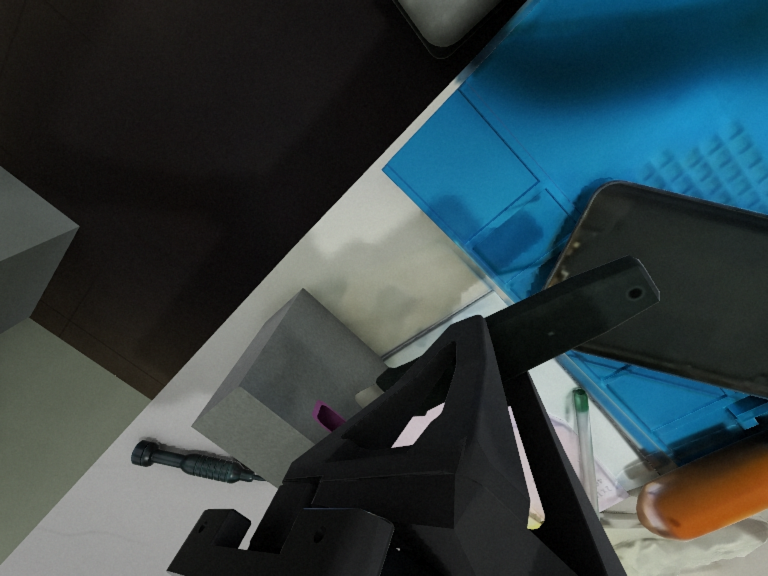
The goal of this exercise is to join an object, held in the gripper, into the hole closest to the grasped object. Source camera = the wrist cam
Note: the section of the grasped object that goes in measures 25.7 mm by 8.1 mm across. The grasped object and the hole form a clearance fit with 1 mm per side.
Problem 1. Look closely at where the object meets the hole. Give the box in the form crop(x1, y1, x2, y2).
crop(300, 160, 610, 470)
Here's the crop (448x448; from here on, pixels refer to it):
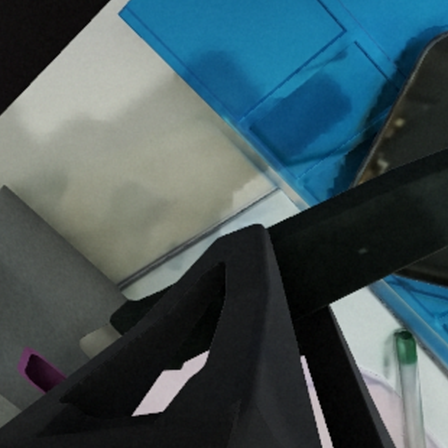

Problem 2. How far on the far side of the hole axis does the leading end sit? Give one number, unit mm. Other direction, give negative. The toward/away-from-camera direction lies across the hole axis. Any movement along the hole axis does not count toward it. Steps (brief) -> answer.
Leading end at [96, 363], hole at [60, 388]
Gap along the axis ≈ 15.3 mm
Pushed straight in, it lands at [62, 384]
Its miss has a component of 4.3 px further from the camera
Scale that way ≈ 2.11 px/mm
Offset = 4.3 / 2.11 = 2.0 mm
Final answer: 2.0

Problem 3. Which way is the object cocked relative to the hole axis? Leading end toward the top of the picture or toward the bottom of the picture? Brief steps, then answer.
Leading end at [96, 363]
50 mm back along its center line: [232, 298]
If it were straight, that would be at [222, 281]
The difference has a component of 19.2 px toward the bottom of the picture
At about 3.81 px/mm, that's 19.2 / 3.81 = 5.0 mm
Its tail end leans asin(5.0 / 50) = 6° that way, so its leading end points toward the top of the picture
Final answer: Up

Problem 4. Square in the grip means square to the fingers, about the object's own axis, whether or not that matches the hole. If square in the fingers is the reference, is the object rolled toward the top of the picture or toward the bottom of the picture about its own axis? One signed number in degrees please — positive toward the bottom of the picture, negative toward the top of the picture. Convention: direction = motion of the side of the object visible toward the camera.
1

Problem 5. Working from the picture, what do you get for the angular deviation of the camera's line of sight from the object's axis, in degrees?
53

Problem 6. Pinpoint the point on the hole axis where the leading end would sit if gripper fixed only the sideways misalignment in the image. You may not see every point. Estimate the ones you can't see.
[93, 366]

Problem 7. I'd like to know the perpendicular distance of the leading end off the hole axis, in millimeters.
2.1
